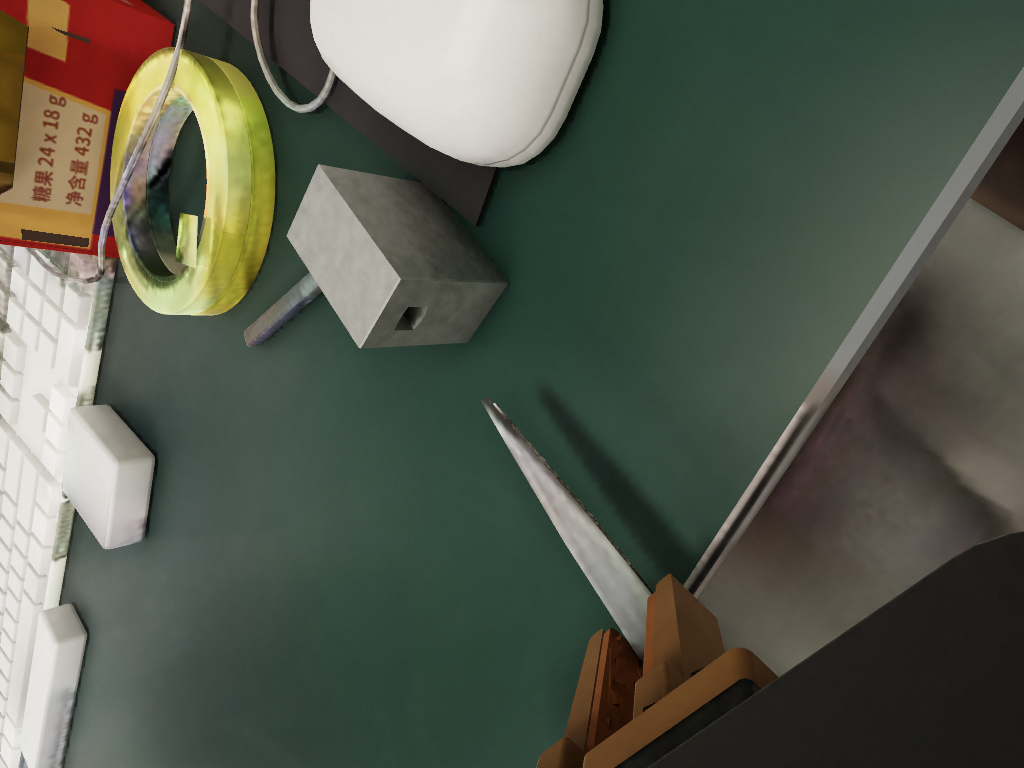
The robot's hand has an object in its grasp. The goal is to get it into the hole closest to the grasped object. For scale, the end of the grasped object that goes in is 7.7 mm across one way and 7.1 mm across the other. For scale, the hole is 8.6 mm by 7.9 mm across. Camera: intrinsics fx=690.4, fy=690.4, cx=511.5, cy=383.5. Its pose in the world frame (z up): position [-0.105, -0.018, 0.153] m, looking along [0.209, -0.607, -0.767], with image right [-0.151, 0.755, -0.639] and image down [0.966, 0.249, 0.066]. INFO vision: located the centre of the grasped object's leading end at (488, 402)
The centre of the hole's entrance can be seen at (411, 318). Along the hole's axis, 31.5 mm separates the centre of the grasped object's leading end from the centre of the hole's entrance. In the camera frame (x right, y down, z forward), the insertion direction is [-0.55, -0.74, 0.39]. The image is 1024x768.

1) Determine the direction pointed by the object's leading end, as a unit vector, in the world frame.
[-0.54, -0.84, -0.01]
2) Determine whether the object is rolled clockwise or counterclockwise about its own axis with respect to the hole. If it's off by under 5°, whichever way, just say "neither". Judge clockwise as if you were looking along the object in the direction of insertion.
Clockwise
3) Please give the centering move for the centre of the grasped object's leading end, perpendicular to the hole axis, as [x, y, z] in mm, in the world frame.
[1.4, -0.9, 3.9]
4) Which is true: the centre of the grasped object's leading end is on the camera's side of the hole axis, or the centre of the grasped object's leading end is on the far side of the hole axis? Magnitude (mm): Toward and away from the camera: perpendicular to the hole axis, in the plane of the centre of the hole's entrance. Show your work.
Leading end at (488, 402), hole at (411, 318)
Gap along the axis ≈ 31.5 mm
Pushed straight in, it lands at (425, 314)
Its miss has a component of 4.3 px away from the camera
Scale that way ≈ 2.03 px/mm
Offset = 4.3 / 2.03 = 2.1 mm
So: Far side, 2.1 mm
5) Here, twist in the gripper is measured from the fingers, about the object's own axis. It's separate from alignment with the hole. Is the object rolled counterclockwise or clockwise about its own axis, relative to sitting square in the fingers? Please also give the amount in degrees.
Clockwise, 15°
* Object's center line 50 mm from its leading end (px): (609, 570)
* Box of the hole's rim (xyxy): [395, 306, 427, 330]
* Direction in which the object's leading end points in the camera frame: [-0.55, -0.73, 0.41]
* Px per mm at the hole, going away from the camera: 2.1
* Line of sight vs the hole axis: 58°
